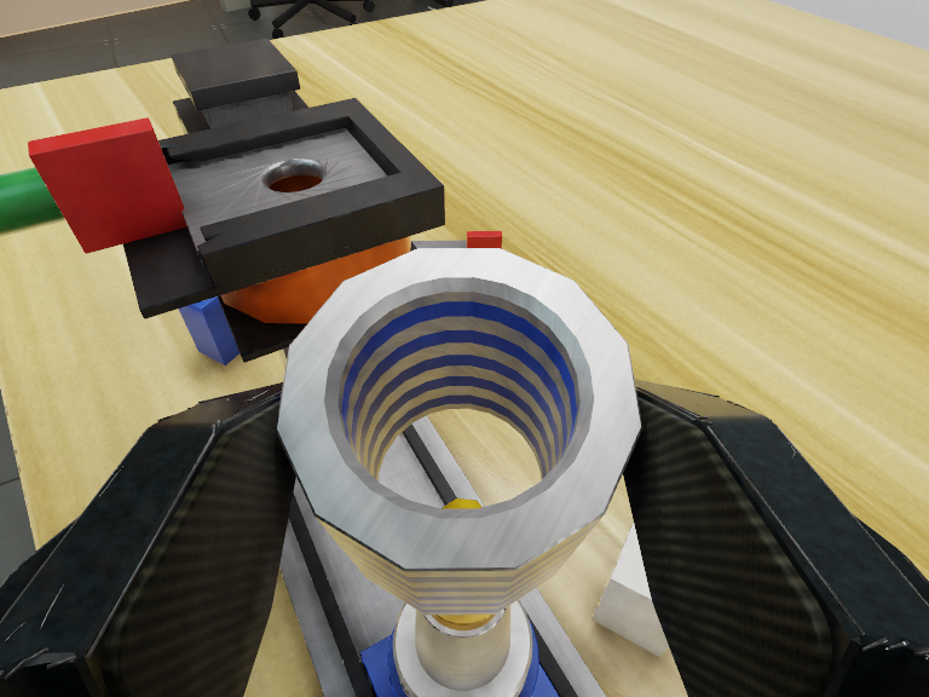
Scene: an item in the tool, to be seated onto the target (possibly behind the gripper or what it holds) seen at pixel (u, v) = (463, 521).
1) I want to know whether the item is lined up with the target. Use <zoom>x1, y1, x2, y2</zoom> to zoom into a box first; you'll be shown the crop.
<zoom>300, 210, 770, 680</zoom>
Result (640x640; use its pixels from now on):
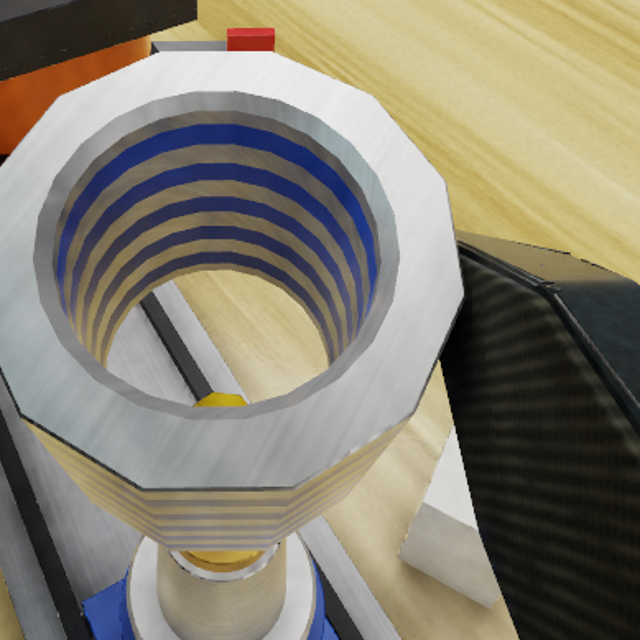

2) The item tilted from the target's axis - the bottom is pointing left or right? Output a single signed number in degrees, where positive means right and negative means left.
0.0

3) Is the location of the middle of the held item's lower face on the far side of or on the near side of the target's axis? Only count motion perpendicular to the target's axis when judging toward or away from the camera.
Near side

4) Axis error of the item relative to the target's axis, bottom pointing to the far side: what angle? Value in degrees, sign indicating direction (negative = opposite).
13.3

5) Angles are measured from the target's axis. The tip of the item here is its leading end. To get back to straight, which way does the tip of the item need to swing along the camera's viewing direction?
Toward the camera
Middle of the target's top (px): (222, 424)
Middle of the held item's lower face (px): (217, 375)
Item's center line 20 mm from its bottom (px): (217, 325)
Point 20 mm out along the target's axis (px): (223, 358)
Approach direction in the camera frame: [-0.01, 0.69, 0.72]
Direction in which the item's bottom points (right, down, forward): [-0.01, 0.51, 0.86]
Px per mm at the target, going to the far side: 5.8
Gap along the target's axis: 18 mm
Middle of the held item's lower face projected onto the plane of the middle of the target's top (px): (217, 435)
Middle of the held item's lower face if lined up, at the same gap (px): (223, 364)
